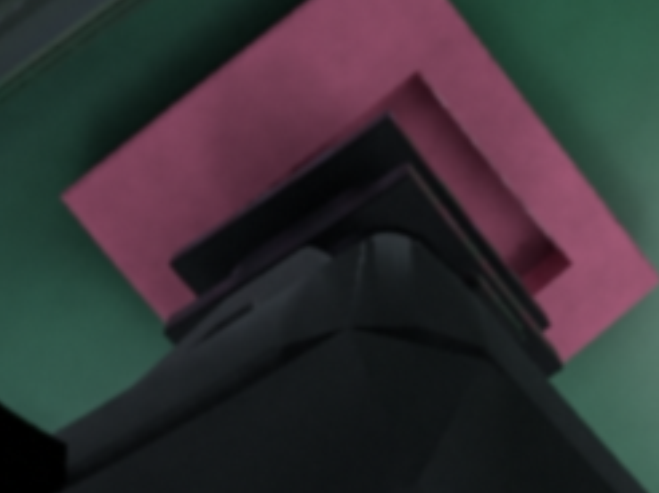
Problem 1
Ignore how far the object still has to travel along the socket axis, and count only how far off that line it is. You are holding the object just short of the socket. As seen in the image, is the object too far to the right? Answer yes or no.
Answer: No
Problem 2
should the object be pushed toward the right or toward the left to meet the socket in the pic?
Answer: toward the right
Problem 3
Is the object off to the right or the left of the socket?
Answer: It's off to the left.
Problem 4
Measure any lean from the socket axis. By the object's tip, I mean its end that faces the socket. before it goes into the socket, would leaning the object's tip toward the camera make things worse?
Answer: yes
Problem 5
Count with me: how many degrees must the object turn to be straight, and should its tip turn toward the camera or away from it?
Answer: 9 degrees, away from the camera.
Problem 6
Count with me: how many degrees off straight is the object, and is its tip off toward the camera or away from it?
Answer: 9 degrees, toward the camera.
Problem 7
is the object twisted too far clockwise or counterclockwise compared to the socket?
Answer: clockwise
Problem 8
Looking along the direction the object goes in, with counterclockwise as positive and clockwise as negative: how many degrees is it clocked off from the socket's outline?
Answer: -2°
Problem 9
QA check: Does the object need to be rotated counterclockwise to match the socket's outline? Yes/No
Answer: Yes
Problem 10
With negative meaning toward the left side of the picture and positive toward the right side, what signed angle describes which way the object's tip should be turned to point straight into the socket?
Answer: -6°
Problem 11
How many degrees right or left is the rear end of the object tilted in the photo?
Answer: 6° left.
